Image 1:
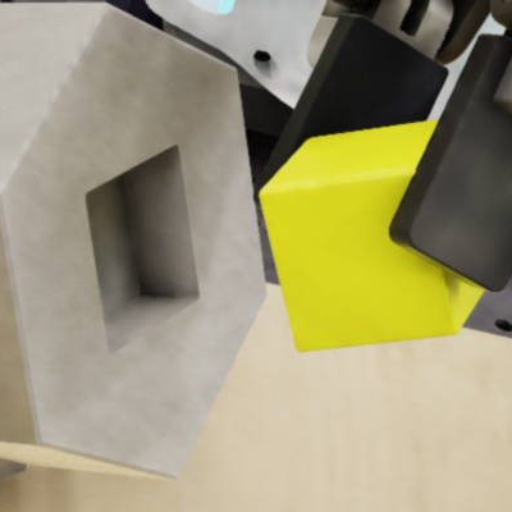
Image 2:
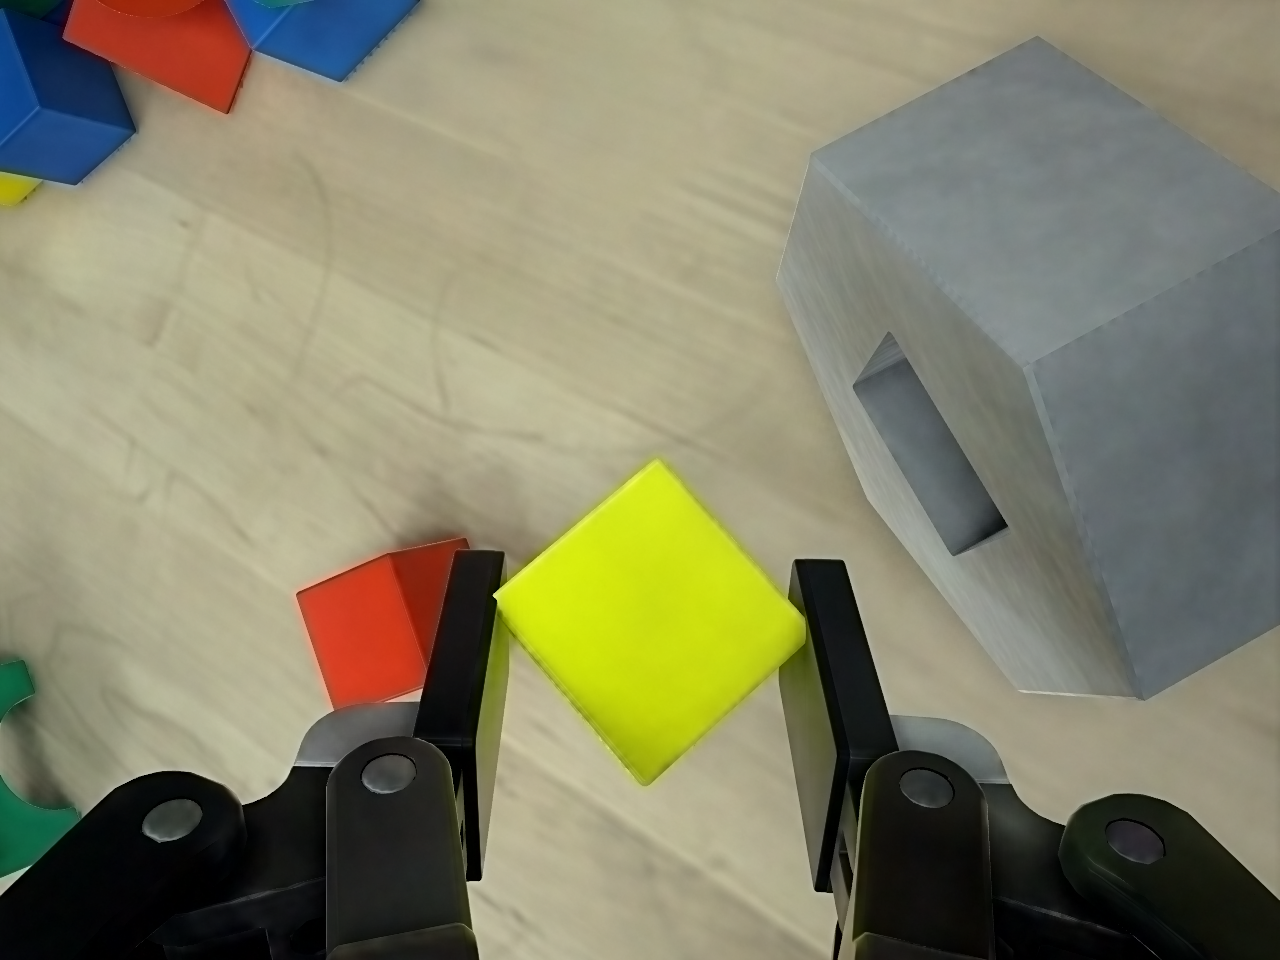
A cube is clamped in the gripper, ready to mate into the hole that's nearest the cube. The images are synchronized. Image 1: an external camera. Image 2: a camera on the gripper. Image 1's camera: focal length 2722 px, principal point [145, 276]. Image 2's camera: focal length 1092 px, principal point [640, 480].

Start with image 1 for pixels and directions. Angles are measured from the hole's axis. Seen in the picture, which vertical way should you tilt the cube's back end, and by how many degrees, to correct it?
Down, 9°

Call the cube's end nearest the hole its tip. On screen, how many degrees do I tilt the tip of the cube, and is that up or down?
9°, up

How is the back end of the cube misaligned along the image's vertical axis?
Tilted up

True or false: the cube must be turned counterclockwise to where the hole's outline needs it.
False

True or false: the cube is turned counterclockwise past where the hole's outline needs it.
True

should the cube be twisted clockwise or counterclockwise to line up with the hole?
clockwise

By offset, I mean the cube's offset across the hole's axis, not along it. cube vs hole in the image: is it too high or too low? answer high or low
high

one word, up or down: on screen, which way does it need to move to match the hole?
down

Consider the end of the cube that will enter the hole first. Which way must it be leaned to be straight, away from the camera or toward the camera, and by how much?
Away from the camera, 10°

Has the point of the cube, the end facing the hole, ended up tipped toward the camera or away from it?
Toward the camera

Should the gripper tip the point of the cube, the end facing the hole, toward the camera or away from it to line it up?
Away from it
